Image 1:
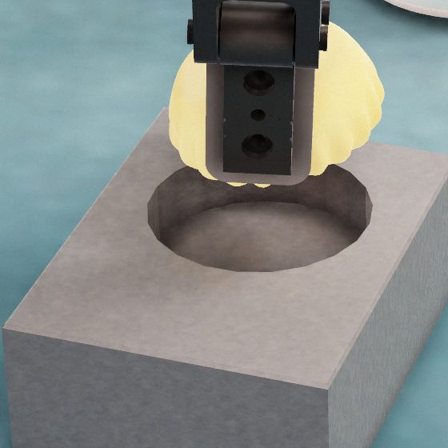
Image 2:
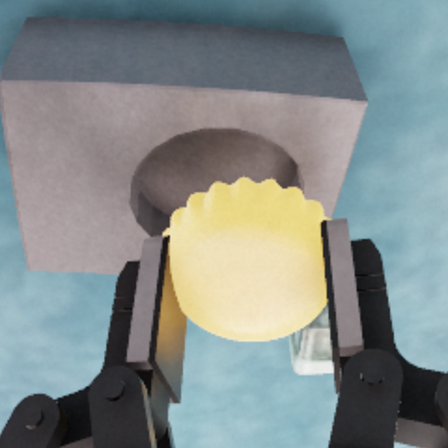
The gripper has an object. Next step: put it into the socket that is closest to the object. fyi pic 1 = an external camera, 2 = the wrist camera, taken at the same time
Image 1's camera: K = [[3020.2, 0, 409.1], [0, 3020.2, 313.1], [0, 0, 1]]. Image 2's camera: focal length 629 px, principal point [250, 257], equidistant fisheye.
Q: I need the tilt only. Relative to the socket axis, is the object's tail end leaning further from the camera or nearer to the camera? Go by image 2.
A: Nearer
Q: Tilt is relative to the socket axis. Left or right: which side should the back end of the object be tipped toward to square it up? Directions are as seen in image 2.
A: Right
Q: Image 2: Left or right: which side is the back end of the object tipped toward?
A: Left
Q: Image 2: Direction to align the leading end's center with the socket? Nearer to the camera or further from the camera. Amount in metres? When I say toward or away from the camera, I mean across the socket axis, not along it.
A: 0.0035 m nearer
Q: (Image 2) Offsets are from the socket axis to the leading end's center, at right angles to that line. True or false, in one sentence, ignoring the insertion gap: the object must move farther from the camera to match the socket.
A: False, it must not move farther from the camera.
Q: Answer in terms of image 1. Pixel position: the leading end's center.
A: [280, 128]
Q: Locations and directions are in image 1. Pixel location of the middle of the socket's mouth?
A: [259, 209]
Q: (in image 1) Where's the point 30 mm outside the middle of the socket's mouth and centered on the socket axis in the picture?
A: [256, 89]
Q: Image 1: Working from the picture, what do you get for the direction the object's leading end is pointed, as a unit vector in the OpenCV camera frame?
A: [0.17, 0.76, 0.62]
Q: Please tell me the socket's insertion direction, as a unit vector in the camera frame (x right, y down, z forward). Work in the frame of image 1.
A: [0.00, 0.82, 0.57]
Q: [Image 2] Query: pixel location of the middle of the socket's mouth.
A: [216, 198]
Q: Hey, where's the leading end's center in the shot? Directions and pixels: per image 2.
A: [252, 245]
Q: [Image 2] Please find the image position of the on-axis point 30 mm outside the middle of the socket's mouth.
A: [220, 282]
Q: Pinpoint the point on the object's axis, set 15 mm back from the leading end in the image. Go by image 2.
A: [250, 283]
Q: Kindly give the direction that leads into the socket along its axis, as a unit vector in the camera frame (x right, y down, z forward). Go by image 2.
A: [-0.07, -0.75, 0.66]
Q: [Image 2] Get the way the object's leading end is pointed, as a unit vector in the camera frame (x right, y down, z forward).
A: [0.03, -0.63, 0.77]
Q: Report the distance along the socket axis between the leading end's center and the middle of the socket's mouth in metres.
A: 0.0155 m
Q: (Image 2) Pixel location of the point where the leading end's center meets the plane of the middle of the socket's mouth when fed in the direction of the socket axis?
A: [248, 205]
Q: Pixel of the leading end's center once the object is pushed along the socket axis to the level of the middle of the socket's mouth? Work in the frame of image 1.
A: [282, 189]
